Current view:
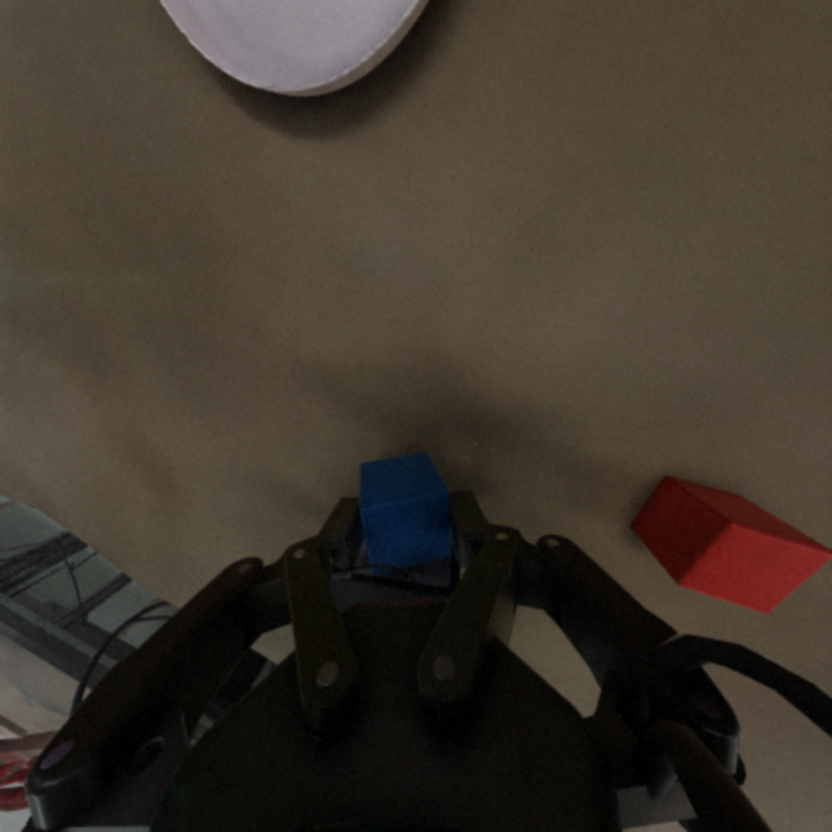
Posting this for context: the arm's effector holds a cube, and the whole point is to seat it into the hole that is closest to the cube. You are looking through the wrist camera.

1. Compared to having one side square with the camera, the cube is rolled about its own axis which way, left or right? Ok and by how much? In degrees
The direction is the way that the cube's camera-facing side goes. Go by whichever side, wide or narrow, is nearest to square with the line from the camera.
right, 5°
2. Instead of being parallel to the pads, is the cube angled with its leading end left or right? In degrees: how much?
0°
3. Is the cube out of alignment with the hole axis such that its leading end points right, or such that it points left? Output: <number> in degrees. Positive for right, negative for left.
+2
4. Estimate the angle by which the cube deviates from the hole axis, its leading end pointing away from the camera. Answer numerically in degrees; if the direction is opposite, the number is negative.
+2
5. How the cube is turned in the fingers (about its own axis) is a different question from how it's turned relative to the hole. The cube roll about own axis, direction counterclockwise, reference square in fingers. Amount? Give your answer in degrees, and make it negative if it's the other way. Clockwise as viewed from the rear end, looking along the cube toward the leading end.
+10
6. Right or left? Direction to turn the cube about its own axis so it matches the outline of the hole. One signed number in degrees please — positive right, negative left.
-23
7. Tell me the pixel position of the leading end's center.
(406, 536)
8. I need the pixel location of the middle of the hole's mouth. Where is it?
(407, 538)
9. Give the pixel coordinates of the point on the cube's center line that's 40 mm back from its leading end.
(400, 487)
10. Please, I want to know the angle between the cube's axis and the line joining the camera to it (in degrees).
44°
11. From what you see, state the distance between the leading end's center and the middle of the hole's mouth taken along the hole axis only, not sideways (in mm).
3.4 mm
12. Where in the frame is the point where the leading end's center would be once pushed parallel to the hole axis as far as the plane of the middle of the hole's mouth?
(406, 540)
